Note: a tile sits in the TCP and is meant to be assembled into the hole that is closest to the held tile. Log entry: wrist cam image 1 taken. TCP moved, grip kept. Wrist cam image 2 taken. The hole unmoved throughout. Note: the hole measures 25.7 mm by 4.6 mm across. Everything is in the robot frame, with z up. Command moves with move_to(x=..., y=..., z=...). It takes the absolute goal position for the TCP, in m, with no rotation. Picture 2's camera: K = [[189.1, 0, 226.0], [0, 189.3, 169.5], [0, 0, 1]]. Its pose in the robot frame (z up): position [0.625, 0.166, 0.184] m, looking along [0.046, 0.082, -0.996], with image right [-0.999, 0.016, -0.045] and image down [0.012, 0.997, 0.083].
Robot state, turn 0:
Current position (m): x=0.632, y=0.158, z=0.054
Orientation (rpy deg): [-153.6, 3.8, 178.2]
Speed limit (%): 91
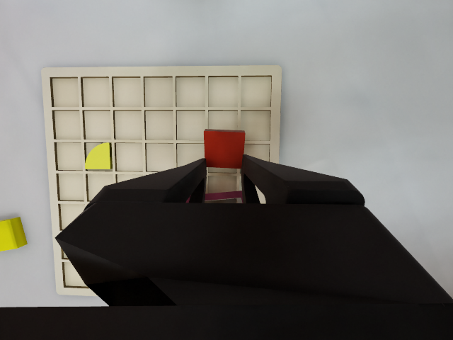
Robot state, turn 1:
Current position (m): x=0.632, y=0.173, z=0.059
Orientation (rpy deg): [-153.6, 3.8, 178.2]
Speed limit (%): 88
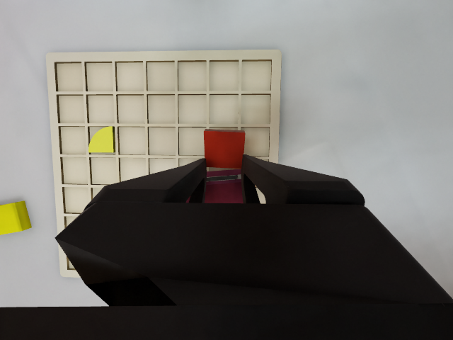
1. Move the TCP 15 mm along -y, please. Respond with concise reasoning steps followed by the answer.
Now at x=0.632, y=0.173, z=0.059
Move by x=0.000, y=-0.015, z=0.000
x: 0.632 + 0.000 = 0.632
y: 0.173 - 0.015 = 0.158
z: 0.059 + 0.000 = 0.059
Answer: move_to(x=0.632, y=0.158, z=0.059)

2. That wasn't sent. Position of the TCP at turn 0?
x=0.632, y=0.158, z=0.054
